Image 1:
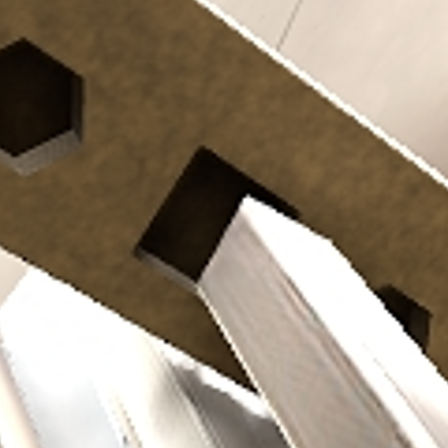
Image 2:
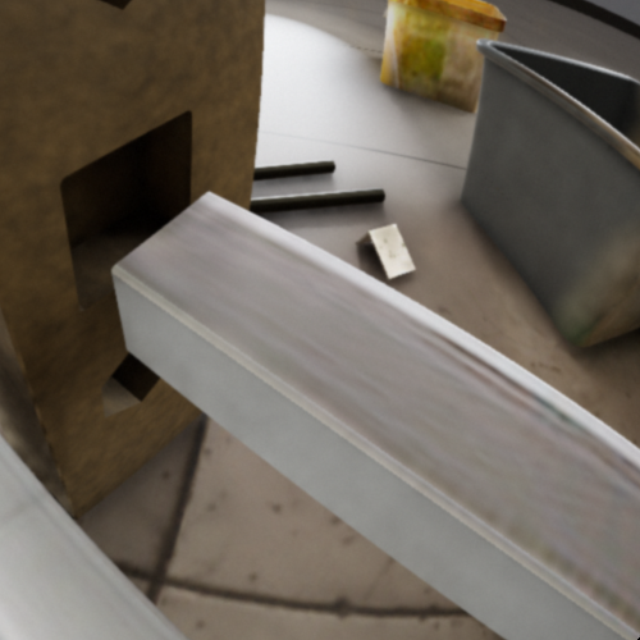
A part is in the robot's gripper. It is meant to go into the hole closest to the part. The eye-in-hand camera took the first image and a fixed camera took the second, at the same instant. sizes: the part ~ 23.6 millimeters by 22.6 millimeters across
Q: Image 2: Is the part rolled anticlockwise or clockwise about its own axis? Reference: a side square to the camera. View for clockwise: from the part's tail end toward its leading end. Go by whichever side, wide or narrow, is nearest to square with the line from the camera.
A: clockwise
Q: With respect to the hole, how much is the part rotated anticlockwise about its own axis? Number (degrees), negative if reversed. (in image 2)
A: 5
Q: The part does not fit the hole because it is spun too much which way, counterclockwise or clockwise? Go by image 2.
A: counterclockwise
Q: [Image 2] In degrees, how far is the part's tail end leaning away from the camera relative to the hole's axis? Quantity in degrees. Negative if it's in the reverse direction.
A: -1
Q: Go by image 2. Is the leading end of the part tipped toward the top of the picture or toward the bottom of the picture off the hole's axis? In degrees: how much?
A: 0°
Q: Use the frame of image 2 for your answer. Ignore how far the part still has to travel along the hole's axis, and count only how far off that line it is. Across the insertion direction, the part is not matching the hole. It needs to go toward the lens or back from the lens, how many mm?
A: Toward the lens, 8.4 mm.
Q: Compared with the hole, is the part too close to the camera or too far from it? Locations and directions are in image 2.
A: Too far
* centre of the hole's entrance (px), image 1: [217, 233]
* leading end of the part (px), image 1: [264, 265]
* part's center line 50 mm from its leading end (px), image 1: [322, 347]
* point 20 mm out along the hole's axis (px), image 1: [239, 263]
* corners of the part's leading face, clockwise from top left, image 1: [246, 194], [332, 243], [281, 332], [195, 288]
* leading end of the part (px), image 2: [168, 274]
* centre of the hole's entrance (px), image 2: [136, 212]
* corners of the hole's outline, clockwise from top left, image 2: [58, 180], [192, 108], [189, 234], [80, 313]
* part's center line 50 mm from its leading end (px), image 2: [419, 441]
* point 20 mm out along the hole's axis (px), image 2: [232, 269]
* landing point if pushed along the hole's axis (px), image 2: [140, 255]
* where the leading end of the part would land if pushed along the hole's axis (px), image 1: [256, 255]
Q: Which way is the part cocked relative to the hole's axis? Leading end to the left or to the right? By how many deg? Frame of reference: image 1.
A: right, 1°
